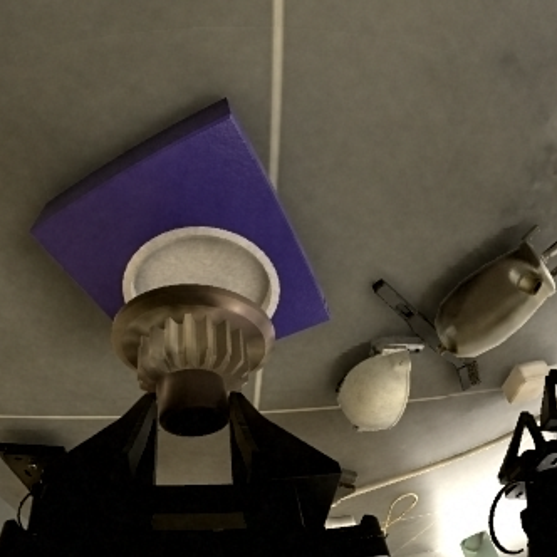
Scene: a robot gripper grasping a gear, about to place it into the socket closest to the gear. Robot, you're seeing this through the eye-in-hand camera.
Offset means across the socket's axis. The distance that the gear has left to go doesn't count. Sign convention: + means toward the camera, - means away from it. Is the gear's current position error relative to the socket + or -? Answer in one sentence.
The error is +.
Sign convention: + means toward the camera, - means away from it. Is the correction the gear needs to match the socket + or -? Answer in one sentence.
The correction is -.
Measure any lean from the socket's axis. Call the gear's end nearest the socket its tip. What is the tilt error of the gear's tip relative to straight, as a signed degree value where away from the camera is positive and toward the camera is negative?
-8°
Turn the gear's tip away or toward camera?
away
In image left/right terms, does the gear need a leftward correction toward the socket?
No
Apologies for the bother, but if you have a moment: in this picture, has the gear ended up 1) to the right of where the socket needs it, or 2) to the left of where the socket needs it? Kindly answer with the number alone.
2
